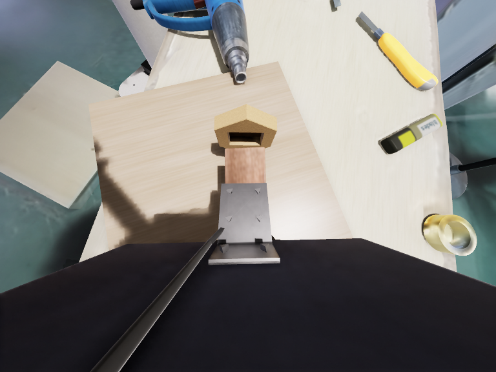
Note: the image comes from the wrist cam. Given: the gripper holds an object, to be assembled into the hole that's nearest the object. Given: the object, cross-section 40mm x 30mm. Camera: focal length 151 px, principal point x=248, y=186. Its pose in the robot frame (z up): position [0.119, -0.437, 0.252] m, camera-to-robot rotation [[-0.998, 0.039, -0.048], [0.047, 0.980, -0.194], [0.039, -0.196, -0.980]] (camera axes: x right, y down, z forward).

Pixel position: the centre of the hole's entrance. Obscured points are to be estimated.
x=245, y=139
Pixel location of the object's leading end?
x=246, y=151
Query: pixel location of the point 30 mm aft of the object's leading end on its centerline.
x=246, y=179
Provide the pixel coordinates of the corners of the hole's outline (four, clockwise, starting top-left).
x=227, y=132, x=264, y=132, x=260, y=145, x=229, y=145
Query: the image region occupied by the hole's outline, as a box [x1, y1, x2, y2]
[227, 132, 264, 145]
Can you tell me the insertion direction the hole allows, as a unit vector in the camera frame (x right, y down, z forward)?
[-0.01, -0.98, 0.20]
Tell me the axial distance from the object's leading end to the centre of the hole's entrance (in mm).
21.1 mm
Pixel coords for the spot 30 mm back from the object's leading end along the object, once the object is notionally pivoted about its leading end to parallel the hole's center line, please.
x=246, y=178
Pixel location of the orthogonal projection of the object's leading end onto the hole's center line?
x=245, y=156
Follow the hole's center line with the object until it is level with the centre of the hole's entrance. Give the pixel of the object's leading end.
x=246, y=133
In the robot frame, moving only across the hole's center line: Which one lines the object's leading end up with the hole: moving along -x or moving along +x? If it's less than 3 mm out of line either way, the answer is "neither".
neither
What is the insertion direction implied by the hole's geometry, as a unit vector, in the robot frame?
[-0.04, -1.00, 0.00]
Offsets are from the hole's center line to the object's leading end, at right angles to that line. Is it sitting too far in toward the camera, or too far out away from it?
Too far in toward the camera
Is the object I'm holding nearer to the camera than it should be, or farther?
It's nearer than it should be.
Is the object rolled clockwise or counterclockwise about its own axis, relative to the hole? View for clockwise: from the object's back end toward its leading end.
counterclockwise
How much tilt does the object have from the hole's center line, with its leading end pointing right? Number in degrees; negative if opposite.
0
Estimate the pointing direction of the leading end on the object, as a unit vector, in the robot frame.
[-0.03, -0.99, 0.16]
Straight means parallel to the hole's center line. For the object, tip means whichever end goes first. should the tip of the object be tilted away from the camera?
yes
